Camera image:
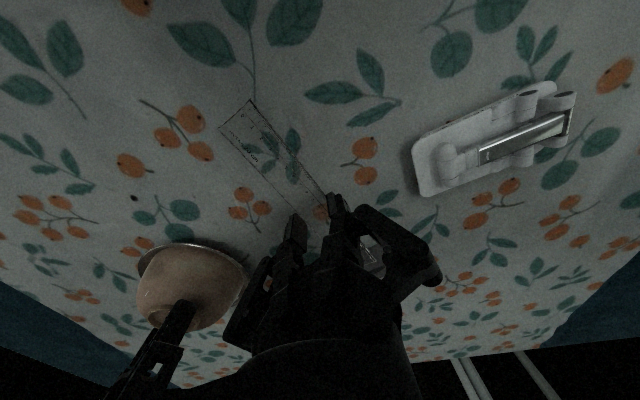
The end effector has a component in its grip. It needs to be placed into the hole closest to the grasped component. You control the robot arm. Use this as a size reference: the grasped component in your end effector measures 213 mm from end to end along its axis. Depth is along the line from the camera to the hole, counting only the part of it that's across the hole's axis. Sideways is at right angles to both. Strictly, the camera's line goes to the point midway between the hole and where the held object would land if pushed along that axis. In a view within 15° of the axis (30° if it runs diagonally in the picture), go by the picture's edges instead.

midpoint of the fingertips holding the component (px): x=316, y=213
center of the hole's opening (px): x=369, y=273
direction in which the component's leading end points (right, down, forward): [0.56, 0.68, 0.47]
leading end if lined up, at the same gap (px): x=369, y=272
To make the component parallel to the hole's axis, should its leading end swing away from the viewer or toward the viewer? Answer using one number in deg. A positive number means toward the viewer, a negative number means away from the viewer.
1
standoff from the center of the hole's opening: 1 mm
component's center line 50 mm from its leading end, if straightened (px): x=343, y=242
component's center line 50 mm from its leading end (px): x=343, y=242
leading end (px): x=363, y=265
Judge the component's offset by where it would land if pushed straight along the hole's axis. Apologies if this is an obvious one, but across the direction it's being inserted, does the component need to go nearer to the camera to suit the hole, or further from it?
nearer
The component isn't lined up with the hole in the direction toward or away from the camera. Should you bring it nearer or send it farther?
Nearer
